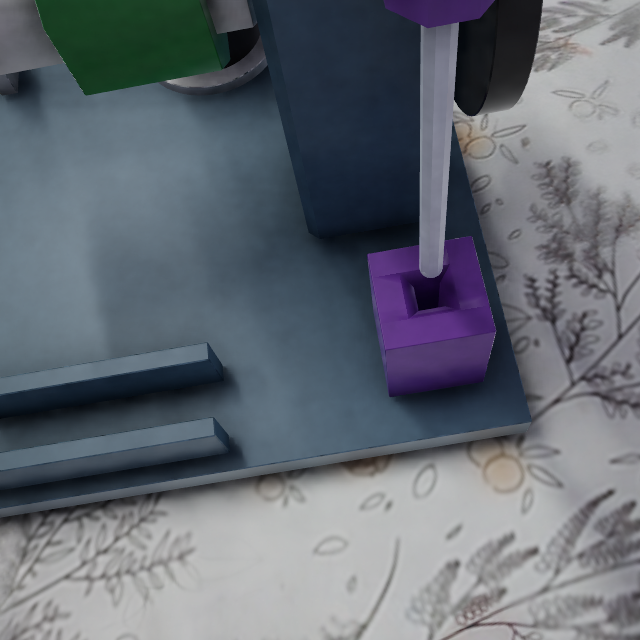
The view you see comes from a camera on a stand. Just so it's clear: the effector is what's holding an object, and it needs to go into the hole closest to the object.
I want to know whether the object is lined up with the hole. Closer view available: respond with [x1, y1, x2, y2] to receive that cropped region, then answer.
[370, 200, 510, 340]
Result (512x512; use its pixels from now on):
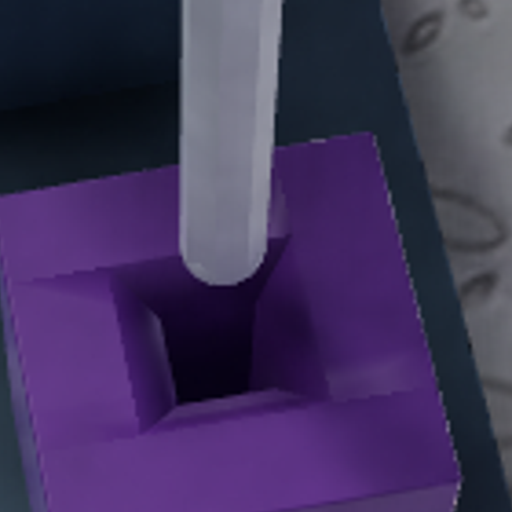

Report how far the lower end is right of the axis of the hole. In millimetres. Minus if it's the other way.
0.0

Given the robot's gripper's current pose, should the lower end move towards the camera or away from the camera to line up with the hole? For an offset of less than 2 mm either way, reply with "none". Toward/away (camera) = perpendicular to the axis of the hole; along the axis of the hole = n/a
Towards

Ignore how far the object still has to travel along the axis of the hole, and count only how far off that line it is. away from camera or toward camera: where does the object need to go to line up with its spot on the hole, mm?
toward camera, 2.9 mm

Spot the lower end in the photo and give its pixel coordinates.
[222, 262]

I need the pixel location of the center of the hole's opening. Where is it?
[218, 334]

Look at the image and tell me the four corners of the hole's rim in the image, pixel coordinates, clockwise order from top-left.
[117, 273], [286, 244], [322, 396], [148, 426]

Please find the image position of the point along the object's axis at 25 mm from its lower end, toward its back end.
[229, 59]

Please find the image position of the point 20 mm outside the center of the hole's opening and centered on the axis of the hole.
[225, 184]

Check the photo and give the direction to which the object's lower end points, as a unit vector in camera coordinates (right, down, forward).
[0.12, 0.39, 0.91]

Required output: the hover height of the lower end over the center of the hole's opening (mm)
4.6 mm

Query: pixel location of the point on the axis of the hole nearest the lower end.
[219, 302]

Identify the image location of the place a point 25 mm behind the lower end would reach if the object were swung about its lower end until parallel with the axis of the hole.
[231, 55]

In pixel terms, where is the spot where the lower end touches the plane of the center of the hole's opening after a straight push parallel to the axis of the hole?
[220, 294]
